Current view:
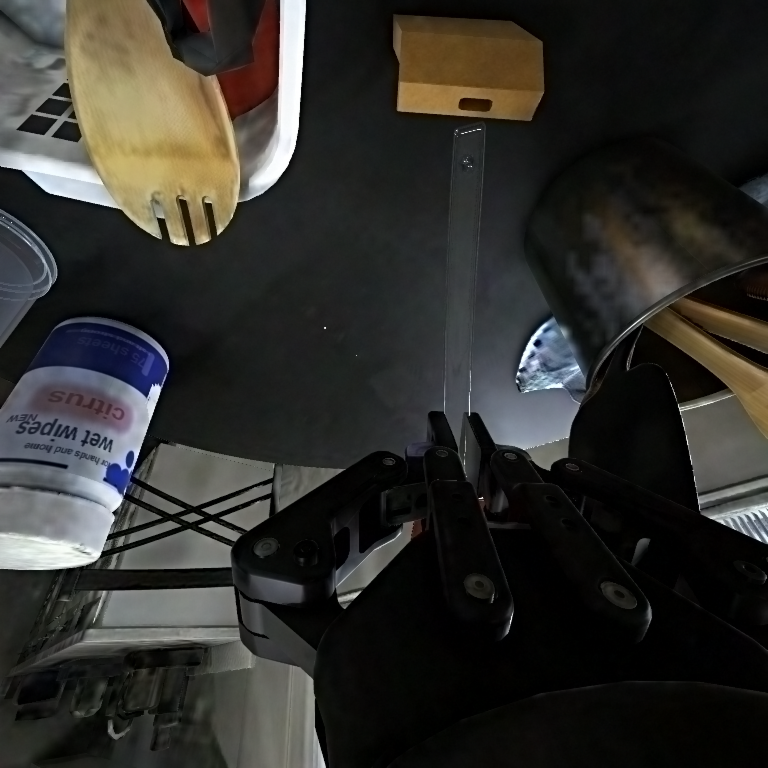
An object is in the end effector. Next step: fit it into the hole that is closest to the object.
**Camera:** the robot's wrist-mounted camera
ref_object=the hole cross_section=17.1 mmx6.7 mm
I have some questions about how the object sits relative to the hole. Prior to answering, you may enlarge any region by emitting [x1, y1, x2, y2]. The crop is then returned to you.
[410, 70, 580, 240]
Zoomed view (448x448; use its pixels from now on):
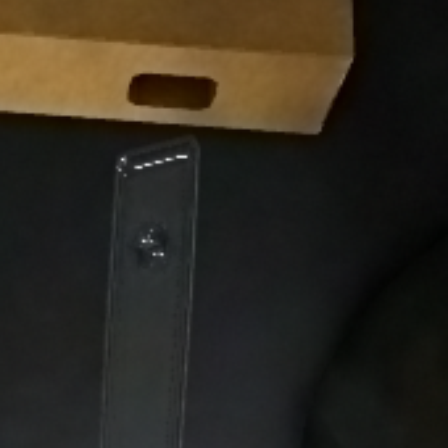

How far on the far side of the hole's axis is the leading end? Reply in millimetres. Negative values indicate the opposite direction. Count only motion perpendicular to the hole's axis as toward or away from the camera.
0

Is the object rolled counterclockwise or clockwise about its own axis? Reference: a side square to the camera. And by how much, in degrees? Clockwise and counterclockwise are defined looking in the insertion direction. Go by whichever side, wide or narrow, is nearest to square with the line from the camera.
10.8 degrees counterclockwise

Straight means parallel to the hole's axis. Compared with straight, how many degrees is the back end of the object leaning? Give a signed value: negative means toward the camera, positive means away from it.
+4.8°

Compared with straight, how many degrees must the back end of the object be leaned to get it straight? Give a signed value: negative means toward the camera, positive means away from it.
-4.8°

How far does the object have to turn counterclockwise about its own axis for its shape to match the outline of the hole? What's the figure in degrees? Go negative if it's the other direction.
-23.3

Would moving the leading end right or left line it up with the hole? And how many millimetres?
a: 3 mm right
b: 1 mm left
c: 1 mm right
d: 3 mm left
a

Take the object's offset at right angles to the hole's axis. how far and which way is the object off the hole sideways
3 mm left

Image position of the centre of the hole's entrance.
(172, 91)

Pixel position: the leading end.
(157, 149)

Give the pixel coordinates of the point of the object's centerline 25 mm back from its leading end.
(153, 270)

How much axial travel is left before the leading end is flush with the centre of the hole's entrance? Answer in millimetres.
13 mm

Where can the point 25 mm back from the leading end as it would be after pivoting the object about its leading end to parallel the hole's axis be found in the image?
(156, 262)

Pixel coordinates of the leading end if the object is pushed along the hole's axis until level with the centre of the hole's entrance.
(158, 94)
